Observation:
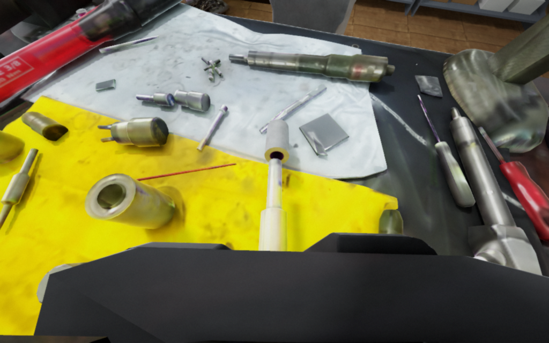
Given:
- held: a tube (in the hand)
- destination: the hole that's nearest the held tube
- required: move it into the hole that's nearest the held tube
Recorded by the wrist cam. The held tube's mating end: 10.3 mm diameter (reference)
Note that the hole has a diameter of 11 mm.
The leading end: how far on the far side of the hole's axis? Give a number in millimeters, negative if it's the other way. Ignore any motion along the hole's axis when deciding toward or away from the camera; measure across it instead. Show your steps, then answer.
Leading end at [275, 161], hole at [276, 156]
Gap along the axis ≈ 10.7 mm
Pushed straight in, it lands at [275, 151]
Its miss has a component of 4.3 px towards the camera
Scale that way ≈ 0.86 px/mm
Offset = 4.3 / 0.86 = 5.0 mm
So: -5.0
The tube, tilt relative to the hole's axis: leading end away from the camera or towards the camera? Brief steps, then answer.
If it were straight, the tube would be seen about 47° from end-on
It's seen about 56° from end-on
Its back end leans 56 - 47 = 9° away from the camera, so its leading end points towards the camera
So: towards
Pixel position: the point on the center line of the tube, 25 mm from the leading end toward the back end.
[274, 190]
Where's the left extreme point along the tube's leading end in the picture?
[268, 161]
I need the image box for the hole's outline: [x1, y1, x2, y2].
[270, 151, 283, 160]
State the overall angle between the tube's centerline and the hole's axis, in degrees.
9
